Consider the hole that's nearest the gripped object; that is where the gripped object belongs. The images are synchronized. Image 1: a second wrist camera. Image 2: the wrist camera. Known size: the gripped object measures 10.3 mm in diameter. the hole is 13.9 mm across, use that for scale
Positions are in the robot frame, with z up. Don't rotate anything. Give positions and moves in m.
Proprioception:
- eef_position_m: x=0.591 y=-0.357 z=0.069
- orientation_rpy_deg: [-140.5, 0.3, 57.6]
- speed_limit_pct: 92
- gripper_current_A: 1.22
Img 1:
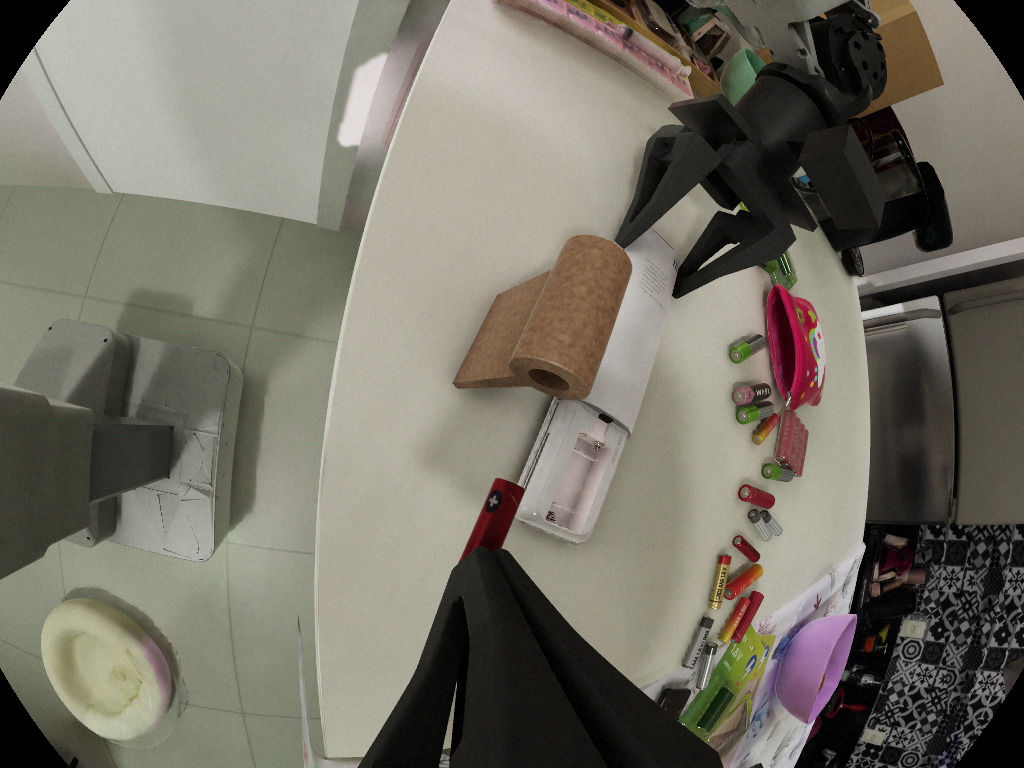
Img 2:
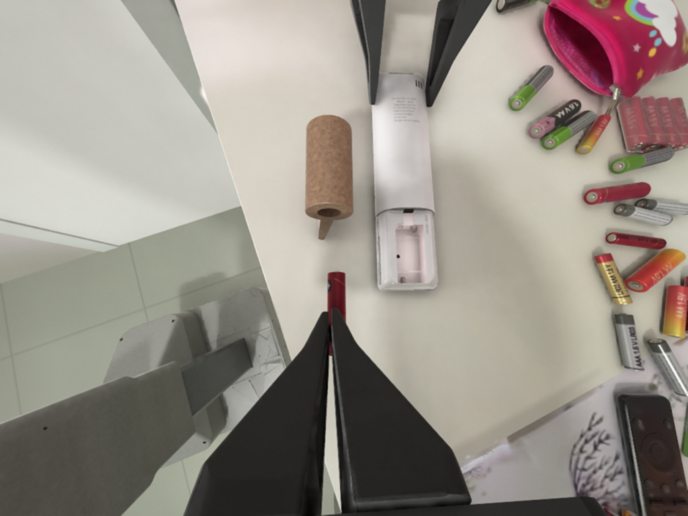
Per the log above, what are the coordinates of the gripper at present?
x=0.591 y=-0.357 z=0.069
